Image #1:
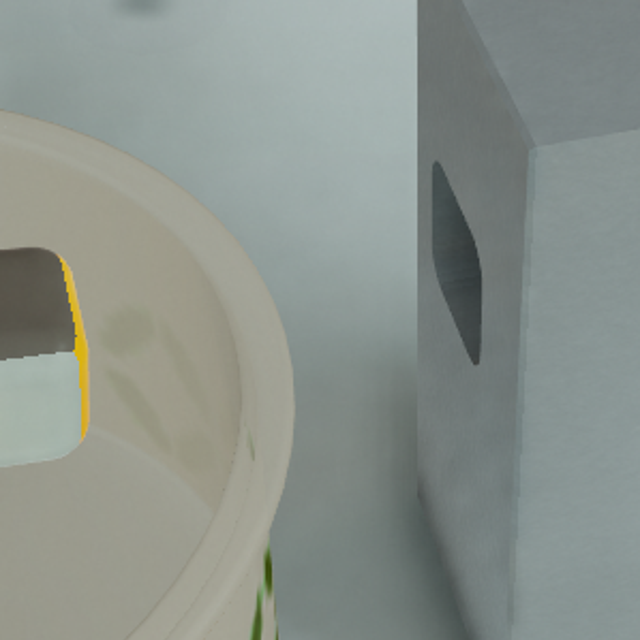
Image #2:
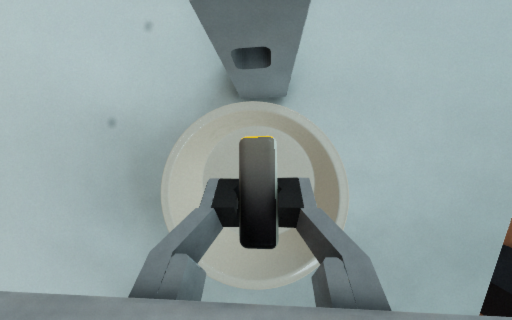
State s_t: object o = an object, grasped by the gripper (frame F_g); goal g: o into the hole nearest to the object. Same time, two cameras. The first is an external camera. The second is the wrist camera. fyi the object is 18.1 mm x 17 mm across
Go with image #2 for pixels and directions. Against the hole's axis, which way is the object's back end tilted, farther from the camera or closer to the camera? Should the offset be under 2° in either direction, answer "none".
Closer
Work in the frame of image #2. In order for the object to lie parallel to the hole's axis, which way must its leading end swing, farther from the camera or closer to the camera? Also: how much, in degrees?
6° closer
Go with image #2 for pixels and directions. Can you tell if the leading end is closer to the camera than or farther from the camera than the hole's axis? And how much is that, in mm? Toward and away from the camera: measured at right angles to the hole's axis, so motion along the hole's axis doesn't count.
0.9 mm closer
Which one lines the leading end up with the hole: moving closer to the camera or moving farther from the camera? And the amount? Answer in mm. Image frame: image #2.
0.9 mm farther
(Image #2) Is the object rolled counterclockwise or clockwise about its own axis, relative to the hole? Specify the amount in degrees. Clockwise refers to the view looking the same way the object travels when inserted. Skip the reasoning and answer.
0°
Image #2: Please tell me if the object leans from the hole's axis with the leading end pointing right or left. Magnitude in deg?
0°
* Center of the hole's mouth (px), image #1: (455, 262)
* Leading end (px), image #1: (81, 347)
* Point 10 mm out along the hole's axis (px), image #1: (365, 280)
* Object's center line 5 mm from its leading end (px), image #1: (29, 353)
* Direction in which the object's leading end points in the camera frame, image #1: [0.91, -0.09, 0.40]
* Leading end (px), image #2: (258, 138)
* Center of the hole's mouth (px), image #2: (251, 59)
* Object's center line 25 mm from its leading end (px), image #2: (258, 187)
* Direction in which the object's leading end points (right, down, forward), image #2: [-0.01, -1.00, 0.07]
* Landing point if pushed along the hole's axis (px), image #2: (256, 58)
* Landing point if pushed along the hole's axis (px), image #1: (462, 273)
